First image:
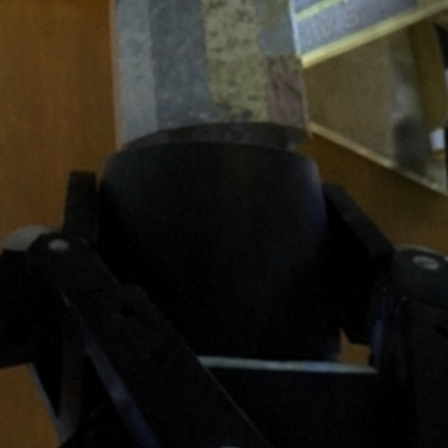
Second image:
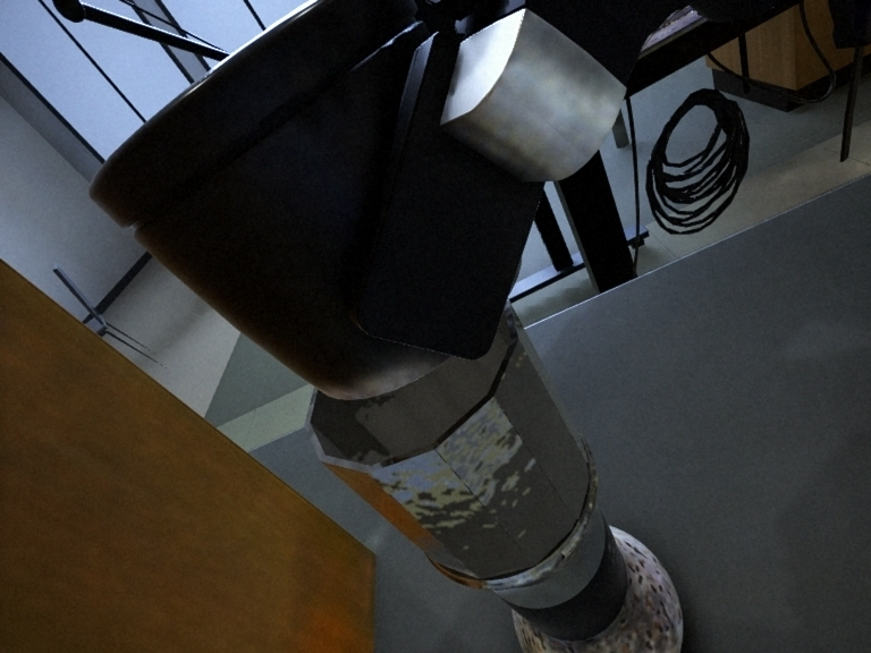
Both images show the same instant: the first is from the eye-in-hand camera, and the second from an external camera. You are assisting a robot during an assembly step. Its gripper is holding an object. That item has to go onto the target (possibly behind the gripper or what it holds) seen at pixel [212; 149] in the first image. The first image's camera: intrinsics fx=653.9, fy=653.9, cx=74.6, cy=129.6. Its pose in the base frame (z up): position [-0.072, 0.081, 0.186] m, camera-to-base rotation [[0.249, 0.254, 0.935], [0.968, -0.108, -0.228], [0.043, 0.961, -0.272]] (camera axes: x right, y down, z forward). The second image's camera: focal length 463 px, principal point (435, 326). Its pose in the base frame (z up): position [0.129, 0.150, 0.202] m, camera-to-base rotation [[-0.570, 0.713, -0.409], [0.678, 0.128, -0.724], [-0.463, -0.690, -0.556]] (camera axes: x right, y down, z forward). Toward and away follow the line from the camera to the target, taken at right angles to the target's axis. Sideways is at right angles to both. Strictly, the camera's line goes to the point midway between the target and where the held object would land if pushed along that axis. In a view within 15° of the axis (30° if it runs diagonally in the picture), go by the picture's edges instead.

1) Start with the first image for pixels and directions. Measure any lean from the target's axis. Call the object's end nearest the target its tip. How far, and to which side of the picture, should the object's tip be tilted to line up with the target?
5° to the left

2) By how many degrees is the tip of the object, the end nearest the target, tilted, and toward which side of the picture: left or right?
5° to the right

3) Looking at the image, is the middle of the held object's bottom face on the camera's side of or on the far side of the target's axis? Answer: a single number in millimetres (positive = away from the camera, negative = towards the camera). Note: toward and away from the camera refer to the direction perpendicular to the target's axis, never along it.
-9.9

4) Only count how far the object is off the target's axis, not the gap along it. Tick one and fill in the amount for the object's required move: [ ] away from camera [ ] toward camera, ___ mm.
Away from camera, 9.9 mm

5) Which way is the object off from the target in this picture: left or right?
left

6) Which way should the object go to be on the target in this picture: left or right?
right

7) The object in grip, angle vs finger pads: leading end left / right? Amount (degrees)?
0°

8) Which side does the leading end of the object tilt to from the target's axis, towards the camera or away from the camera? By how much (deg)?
0°
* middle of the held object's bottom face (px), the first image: (206, 164)
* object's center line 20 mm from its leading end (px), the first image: (206, 247)
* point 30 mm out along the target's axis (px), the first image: (224, 265)
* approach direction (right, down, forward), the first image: [-0.04, -0.96, 0.27]
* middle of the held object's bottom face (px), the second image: (413, 306)
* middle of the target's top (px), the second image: (404, 362)
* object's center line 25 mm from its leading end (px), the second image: (339, 210)
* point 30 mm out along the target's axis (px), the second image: (317, 249)
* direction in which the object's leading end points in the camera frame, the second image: [0.53, 0.70, 0.49]
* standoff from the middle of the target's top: 6.2 mm
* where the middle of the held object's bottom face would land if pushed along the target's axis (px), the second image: (427, 327)
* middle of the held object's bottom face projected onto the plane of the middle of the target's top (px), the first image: (204, 140)

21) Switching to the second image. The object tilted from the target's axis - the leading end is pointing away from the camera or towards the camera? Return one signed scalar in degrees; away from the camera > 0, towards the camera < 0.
-5

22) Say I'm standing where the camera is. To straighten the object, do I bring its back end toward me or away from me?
Toward
